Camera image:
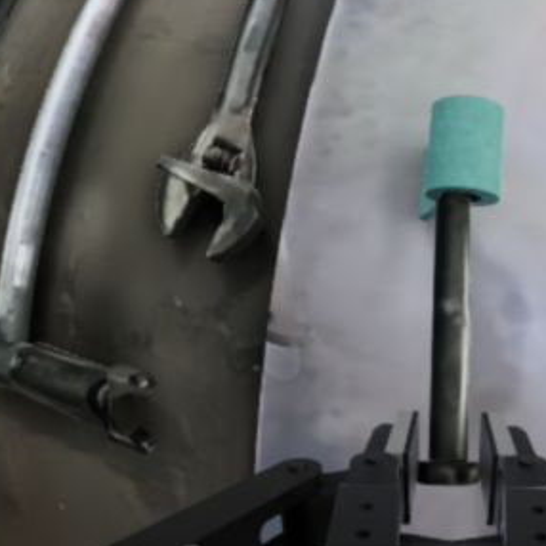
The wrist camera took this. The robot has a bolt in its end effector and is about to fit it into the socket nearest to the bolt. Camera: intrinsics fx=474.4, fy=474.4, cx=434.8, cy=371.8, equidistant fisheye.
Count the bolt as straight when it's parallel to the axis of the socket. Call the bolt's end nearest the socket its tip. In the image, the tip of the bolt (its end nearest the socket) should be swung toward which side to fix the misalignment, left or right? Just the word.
right
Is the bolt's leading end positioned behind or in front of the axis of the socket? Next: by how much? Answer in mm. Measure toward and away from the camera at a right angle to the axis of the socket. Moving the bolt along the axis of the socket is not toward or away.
Unclear from this view: probably between 8.0 mm in front and 5.0 mm behind. A closer look or another angle would help.
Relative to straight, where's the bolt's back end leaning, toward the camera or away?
It's leaning toward the camera.
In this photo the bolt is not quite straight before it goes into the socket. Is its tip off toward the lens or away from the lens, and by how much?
Away from the lens, 16°
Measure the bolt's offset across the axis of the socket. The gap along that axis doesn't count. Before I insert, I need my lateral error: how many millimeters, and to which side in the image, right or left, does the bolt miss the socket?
3.5 mm, left
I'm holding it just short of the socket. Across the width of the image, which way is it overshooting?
To the left.
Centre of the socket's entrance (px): (462, 197)
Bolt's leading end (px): (453, 199)
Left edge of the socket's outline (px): (443, 196)
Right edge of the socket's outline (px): (481, 199)
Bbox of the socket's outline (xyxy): [443, 192, 481, 202]
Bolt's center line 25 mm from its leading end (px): (452, 257)
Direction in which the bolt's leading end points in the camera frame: [0.02, -0.99, 0.16]
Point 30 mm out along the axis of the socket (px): (456, 272)
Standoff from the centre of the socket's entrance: 1.8 mm
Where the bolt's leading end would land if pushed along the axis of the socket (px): (453, 194)
